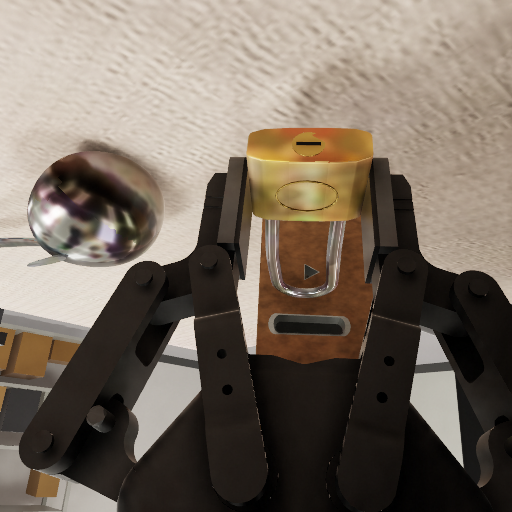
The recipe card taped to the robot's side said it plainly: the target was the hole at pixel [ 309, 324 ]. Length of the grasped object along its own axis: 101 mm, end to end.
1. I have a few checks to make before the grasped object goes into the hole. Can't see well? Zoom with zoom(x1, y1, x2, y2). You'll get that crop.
zoom(180, 120, 430, 370)
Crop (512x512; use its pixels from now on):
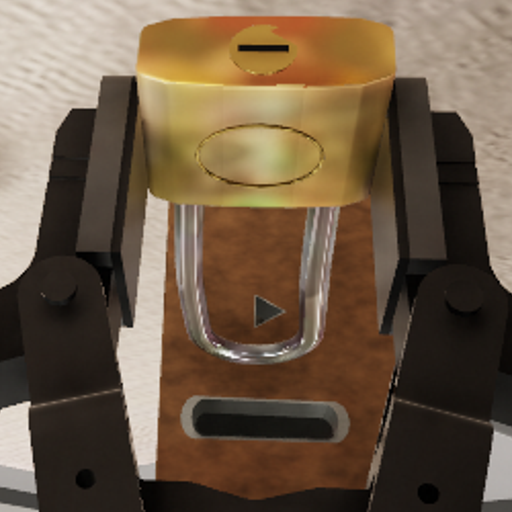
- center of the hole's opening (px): (264, 419)
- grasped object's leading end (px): (254, 360)
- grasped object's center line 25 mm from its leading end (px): (256, 306)
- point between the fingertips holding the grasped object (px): (259, 136)
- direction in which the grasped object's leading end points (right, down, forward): [0.07, 0.54, 0.84]
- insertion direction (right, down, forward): [0.08, 0.38, 0.92]
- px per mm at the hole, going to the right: 4.1
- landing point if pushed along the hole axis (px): (253, 375)
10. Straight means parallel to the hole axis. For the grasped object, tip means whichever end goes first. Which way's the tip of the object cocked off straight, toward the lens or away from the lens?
Toward
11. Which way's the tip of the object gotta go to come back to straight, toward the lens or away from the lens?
Away
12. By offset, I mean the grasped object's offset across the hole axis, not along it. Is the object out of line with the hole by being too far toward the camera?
No
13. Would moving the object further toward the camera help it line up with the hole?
Yes
